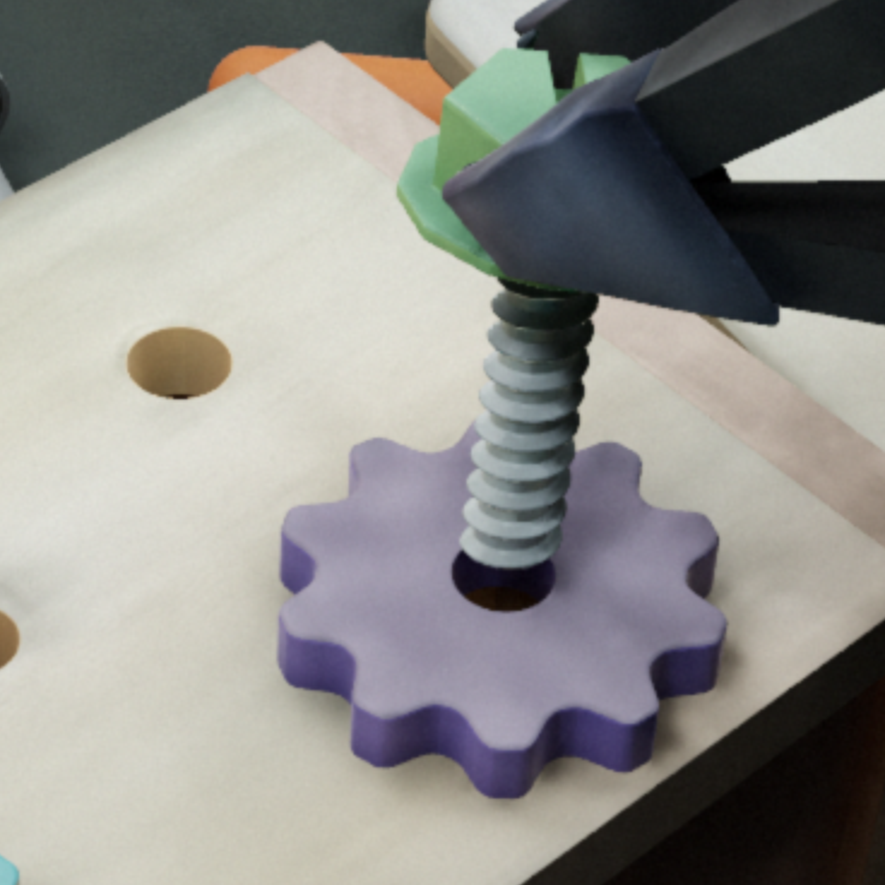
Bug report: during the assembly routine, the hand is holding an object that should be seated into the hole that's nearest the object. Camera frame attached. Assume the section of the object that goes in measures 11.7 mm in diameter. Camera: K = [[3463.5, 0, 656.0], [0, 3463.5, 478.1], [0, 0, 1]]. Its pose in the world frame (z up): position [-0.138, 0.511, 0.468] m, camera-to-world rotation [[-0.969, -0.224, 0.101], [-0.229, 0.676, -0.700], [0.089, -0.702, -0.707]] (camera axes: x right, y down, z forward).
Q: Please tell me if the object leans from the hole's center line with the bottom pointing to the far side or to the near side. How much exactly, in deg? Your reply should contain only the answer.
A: near side, 11.1°
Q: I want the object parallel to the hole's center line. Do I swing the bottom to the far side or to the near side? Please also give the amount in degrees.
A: far side, 11.1°
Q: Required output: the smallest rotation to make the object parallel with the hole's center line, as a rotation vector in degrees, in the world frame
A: [-11, 0, 0]
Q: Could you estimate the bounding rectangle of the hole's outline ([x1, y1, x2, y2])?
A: [452, 535, 555, 611]
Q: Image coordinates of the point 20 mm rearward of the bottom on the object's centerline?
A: (526, 406)
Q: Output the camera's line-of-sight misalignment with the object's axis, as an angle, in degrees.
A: 54.7°
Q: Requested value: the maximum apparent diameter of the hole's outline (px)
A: 103 px
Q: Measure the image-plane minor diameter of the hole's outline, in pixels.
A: 75 px
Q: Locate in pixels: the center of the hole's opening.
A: (503, 572)
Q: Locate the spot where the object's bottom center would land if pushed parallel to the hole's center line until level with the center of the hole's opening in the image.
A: (503, 573)
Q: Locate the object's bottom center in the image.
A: (505, 551)
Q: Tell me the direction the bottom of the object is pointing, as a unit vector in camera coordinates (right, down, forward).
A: [-0.14, 0.82, 0.56]
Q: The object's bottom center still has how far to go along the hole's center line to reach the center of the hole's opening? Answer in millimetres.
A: 3.7 mm
